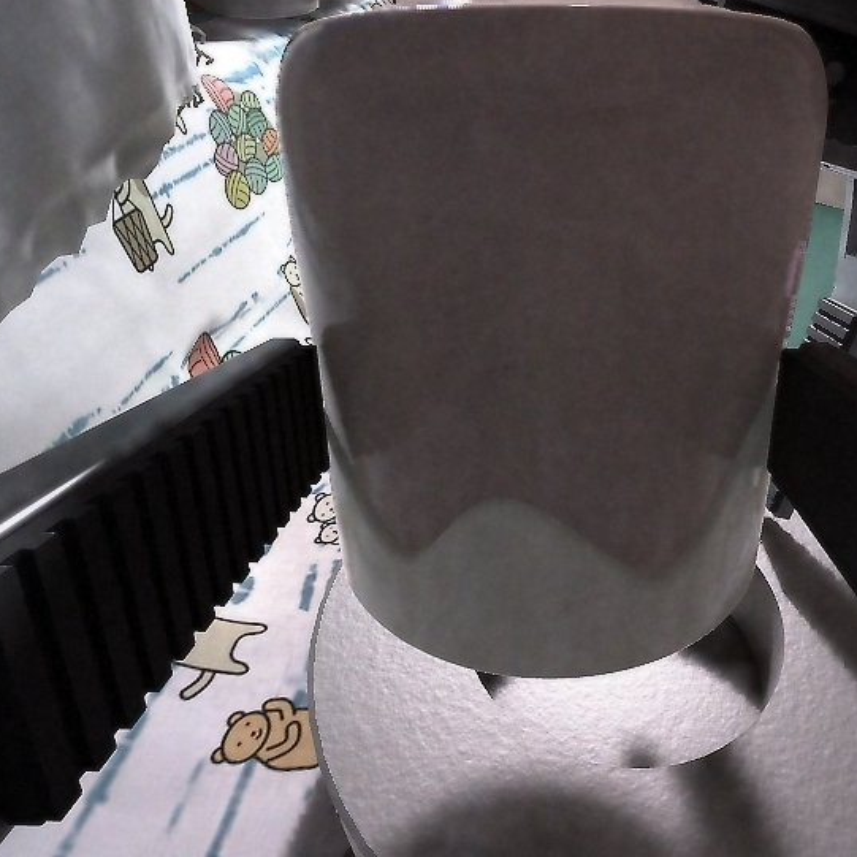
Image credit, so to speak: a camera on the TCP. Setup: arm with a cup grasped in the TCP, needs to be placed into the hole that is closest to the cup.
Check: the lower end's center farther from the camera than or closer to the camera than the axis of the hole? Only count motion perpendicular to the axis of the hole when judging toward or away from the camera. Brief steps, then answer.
Lower end at [549, 521], hole at [621, 604]
Gap along the axis ≈ 53.3 mm
Pushed straight in, it lands at [548, 664]
Its miss has a component of 66.0 px closer to the camera
Scale that way ≈ 3.21 px/mm
Offset = 66.0 / 3.21 = 20.6 mm
So: Closer
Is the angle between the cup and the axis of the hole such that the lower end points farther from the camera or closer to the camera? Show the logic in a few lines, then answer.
If it were straight, the cup would be seen about 43° from end-on
It's seen about 55° from end-on
Its rear end leans 55 - 43 = 12° farther from the camera, so its lower end points closer to the camera
So: Closer
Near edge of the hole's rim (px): [619, 767]
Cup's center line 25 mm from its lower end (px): [549, 416]
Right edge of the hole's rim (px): [782, 618]
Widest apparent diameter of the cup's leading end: 411 px
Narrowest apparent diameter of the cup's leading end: 250 px
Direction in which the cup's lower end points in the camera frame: [0.00, 0.91, 0.42]
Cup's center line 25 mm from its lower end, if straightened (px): [549, 430]
